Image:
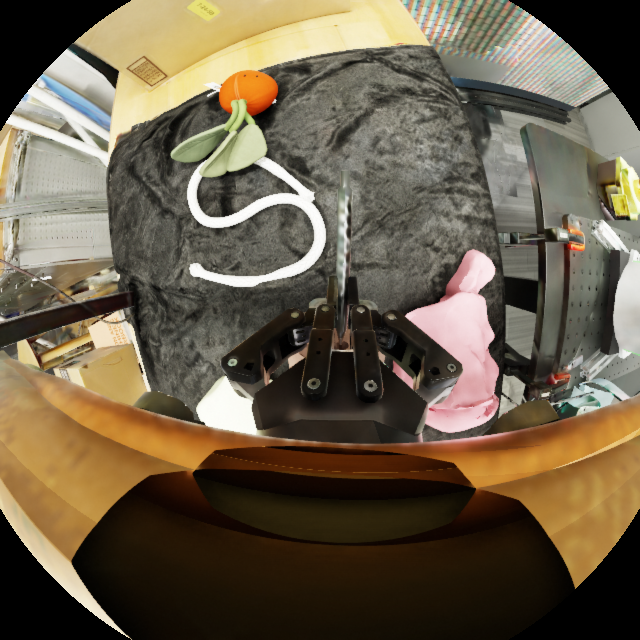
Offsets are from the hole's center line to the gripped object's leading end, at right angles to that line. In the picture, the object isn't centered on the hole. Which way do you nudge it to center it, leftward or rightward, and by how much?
Rightward, 1.7 mm
